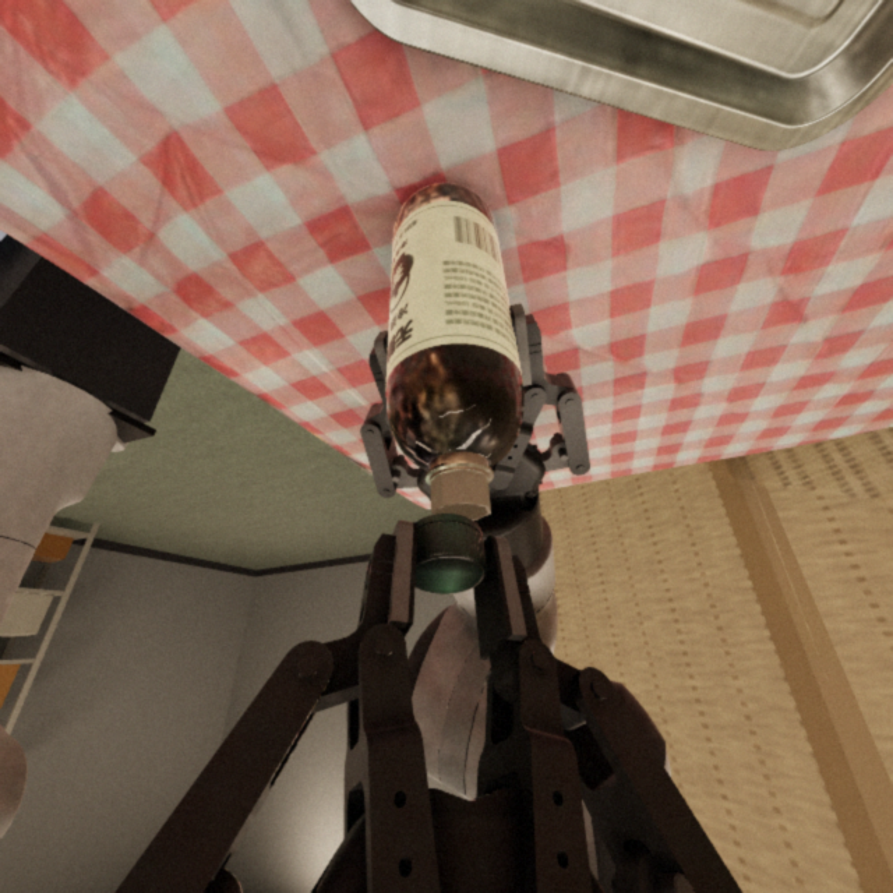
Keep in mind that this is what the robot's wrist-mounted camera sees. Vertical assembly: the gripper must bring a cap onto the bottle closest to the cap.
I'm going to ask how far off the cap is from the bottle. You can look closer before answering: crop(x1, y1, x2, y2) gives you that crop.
crop(350, 480, 490, 620)
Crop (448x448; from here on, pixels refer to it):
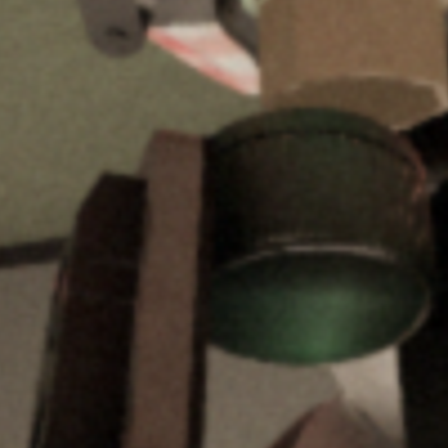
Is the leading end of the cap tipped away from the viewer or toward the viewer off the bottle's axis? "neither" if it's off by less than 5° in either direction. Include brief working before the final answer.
If it were straight, the cap would be seen about 75° from end-on
It's seen about 55° from end-on
Its rear end leans 75 - 55 = 20° toward the viewer, so its leading end points away from the viewer
=> away
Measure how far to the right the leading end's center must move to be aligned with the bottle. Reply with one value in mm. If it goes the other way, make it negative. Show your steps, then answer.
Leading end at (303,180), bottle at (357,105)
Gap along the axis ≈ 8.3 mm
Pushed straight on, it lands at (301,116)
Its miss has a component of 56.8 px to the left
Scale that way ≈ 7.94 px/mm
Offset = 56.8 / 7.94 = 7.2 mm
=> +7.2
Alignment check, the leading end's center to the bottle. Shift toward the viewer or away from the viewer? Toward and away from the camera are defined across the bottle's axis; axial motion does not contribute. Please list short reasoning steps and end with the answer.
Leading end at (303,180), bottle at (357,105)
Gap along the axis ≈ 8.3 mm
Pushed straight on, it lands at (301,116)
Its miss has a component of 7.7 px away from the viewer
Scale that way ≈ 2.55 px/mm
Offset = 7.7 / 2.55 = 3.0 mm
=> toward
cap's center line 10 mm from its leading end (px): (305,252)
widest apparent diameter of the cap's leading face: 240 px
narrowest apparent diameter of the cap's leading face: 141 px
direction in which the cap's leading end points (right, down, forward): [-0.03, -0.66, 0.75]
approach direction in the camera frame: [-0.04, -0.87, 0.48]
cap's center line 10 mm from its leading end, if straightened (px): (306,263)
